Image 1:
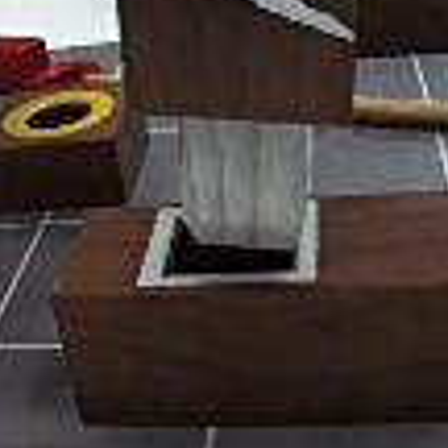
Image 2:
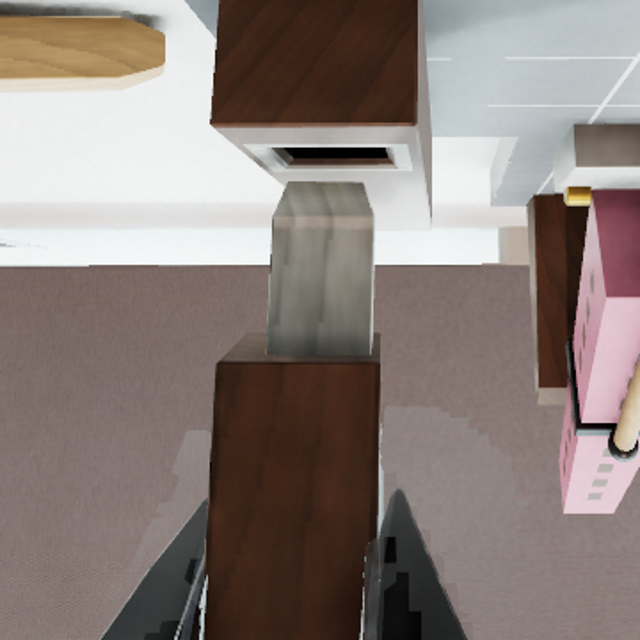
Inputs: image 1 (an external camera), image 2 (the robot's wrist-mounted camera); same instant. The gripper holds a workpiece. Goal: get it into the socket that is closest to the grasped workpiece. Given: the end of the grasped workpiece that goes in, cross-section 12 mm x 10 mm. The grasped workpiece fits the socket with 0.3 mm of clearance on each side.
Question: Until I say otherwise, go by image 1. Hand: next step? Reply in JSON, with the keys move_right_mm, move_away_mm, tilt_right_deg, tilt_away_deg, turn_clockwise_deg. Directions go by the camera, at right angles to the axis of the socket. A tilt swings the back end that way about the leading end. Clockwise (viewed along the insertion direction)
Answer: {"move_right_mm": -1.9, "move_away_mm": 1.1, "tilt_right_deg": -6, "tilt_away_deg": 2, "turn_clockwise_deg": -3}

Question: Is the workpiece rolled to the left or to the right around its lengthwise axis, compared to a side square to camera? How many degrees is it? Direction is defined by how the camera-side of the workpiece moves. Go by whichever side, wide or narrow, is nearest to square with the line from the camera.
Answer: Left, 7°
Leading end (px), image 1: (248, 227)
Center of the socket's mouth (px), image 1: (231, 241)
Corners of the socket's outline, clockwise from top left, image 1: (177, 217), (296, 211), (293, 268), (162, 273)
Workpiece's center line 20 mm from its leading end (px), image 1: (247, 42)
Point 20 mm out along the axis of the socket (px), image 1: (206, 62)
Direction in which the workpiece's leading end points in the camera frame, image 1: [0.14, 0.83, 0.54]
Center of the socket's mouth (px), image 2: (334, 158)
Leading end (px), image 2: (327, 182)
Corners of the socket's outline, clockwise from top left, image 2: (269, 148), (386, 147), (393, 167), (289, 168)
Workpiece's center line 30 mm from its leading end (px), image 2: (316, 499)
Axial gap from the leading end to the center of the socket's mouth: 2.1 mm
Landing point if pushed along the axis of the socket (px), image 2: (328, 161)
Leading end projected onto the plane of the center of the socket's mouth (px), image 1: (250, 245)
